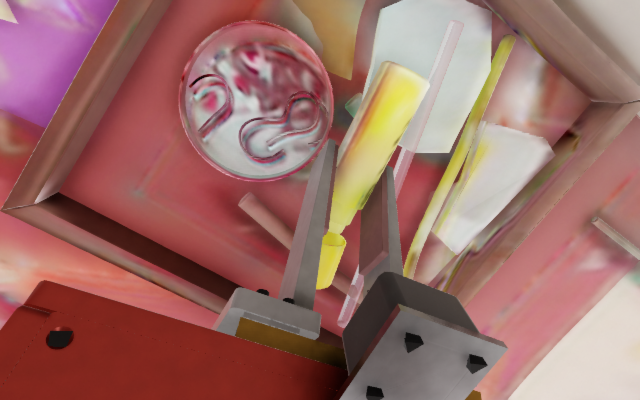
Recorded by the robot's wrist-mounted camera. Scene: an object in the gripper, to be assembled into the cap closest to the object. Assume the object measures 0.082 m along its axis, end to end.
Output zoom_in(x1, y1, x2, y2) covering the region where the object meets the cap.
zoom_in(250, 70, 440, 260)
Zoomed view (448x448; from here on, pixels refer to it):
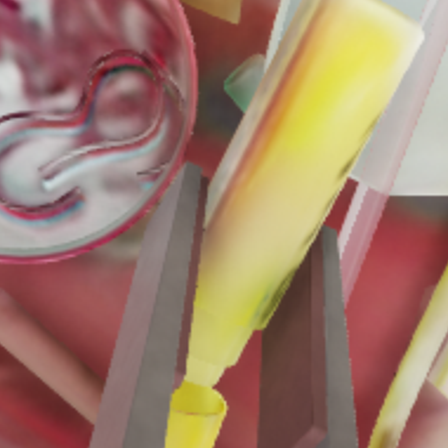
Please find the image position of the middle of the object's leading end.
x=182, y=363
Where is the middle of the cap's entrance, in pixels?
x=175, y=390
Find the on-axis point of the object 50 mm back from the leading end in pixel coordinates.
x=290, y=156
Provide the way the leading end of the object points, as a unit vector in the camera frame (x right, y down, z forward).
[-0.43, 0.86, 0.29]
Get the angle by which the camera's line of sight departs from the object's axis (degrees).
70°
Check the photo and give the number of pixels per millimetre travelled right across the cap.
4.5
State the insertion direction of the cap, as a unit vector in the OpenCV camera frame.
[-0.31, 0.91, 0.28]
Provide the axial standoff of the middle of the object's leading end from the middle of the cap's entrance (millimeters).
6.5 mm
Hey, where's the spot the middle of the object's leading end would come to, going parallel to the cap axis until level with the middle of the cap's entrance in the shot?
x=172, y=390
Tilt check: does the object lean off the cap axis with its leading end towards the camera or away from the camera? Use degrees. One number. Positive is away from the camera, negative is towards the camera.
0
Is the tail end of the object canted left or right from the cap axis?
Right
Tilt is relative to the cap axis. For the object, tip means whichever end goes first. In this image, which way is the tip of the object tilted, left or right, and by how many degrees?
Left, 8 degrees
